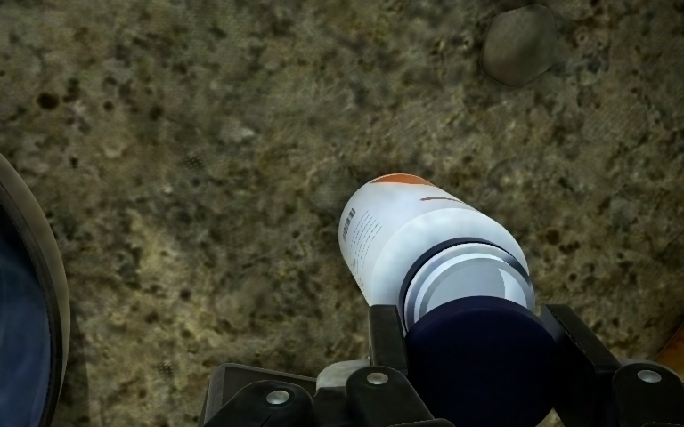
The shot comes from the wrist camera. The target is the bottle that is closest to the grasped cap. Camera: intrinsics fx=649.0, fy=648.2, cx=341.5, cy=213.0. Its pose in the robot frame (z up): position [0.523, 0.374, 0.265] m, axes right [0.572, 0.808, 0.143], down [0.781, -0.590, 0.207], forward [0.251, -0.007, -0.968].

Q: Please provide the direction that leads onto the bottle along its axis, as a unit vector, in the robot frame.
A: [0.00, 0.00, -1.00]

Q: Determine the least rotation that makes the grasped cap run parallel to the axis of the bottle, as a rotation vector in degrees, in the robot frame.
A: [-11, -2, 0]

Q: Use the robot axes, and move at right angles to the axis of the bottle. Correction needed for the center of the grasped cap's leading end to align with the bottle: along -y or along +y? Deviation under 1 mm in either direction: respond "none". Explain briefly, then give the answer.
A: Move right ≈ 8.3 mm, along [0.58, 0.82, 0.00]
Move toward the bottom of the picture ≈ -4.0 mm, along [0.82, -0.58, 0.00]
y: 8.3 × 0.82 + -4.0 × -0.58 = 9.1 mm
Answer: +y

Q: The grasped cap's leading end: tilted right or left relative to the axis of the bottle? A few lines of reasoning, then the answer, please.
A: Leading end at [475, 366]
10 mm back along its center line: [483, 391]
If it were straight, that would be at [490, 385]
The difference has a component of 6.2 px left
At about 4.24 px/mm, that's 6.2 / 4.24 = 1.5 mm
Its back end leans asin(1.5 / 10) = 9° that way, so its leading end points right
Answer: Right

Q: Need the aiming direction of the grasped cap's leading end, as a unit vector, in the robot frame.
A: [-0.03, 0.20, -0.98]

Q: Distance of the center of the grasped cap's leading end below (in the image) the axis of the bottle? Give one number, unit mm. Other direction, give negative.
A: +4.0

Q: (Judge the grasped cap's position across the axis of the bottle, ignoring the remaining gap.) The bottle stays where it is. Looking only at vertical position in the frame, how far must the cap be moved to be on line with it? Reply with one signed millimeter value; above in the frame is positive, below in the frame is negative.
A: +4.0 mm

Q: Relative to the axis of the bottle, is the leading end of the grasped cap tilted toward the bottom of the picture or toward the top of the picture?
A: Up
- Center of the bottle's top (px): [476, 315]
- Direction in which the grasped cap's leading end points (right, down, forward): [0.00, -0.34, 0.94]
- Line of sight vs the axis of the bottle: 29°
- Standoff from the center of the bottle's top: 22.7 mm
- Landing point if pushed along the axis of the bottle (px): [447, 330]
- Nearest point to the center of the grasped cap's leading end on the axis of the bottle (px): [509, 349]
